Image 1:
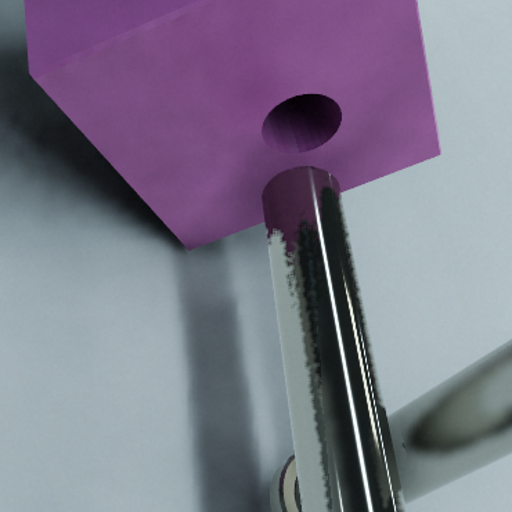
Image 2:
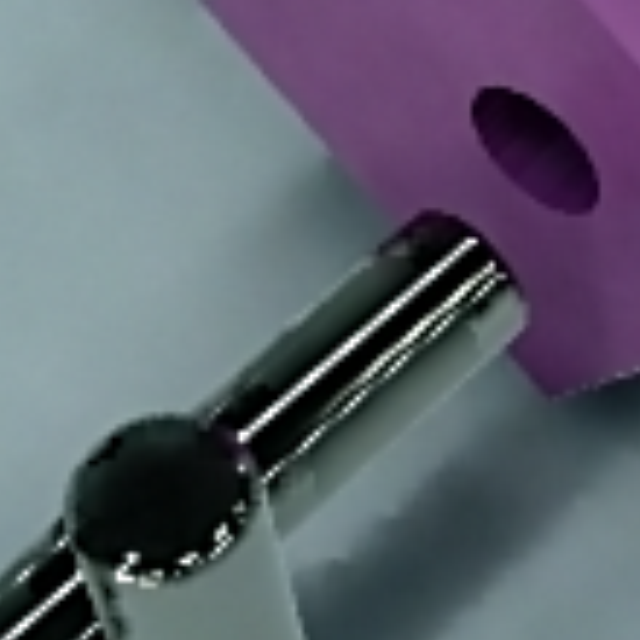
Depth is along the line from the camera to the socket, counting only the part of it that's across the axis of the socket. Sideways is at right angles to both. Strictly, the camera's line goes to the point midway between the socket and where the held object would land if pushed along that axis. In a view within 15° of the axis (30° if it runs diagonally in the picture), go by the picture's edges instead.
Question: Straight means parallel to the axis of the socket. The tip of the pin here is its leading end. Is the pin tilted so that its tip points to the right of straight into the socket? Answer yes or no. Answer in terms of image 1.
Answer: yes
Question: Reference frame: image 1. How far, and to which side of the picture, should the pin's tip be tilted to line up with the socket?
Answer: 6° to the left
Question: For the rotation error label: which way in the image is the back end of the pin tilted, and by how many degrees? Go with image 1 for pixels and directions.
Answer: Left, 6°
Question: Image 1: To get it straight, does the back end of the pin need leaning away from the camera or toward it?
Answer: Away from the camera
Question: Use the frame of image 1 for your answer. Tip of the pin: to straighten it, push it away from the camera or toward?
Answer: Toward
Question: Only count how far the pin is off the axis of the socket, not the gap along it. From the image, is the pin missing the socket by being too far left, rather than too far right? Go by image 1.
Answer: Yes
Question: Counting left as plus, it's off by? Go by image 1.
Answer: 3 mm
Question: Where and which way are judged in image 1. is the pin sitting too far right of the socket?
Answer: no
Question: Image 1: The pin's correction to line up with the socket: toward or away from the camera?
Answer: Toward
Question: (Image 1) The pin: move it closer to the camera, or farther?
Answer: Closer
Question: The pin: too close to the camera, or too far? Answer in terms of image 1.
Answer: Too far
